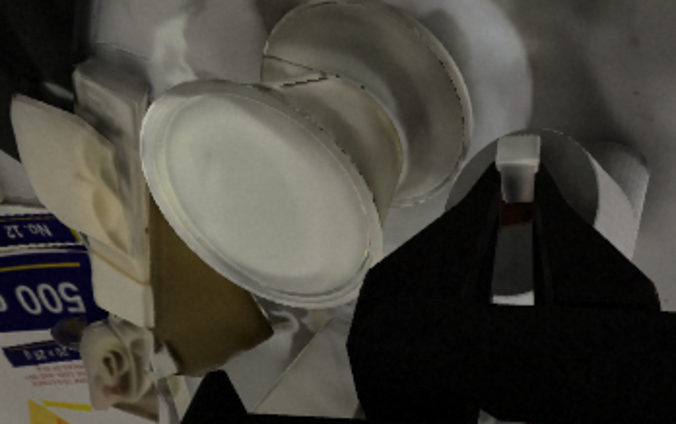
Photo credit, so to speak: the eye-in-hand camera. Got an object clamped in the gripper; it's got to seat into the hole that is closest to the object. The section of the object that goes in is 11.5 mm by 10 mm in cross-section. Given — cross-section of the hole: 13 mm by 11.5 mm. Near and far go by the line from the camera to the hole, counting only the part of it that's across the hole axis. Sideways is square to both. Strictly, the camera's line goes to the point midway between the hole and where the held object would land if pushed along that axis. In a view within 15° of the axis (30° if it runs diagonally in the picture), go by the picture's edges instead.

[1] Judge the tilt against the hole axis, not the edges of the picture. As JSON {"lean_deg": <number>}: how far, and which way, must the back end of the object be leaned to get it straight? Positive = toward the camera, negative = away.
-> {"lean_deg": -19}
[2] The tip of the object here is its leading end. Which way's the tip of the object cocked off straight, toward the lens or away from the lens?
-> Away
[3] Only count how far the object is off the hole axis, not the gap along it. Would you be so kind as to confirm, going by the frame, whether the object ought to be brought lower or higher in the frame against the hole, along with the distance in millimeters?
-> Lower, 5.1 mm
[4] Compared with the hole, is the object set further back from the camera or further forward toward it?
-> Further forward
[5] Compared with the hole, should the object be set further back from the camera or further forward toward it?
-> Further back
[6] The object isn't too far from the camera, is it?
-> No, it isn't.
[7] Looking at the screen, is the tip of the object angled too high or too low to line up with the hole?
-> Too low
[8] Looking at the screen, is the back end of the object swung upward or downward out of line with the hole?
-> upward
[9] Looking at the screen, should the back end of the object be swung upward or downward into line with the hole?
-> downward
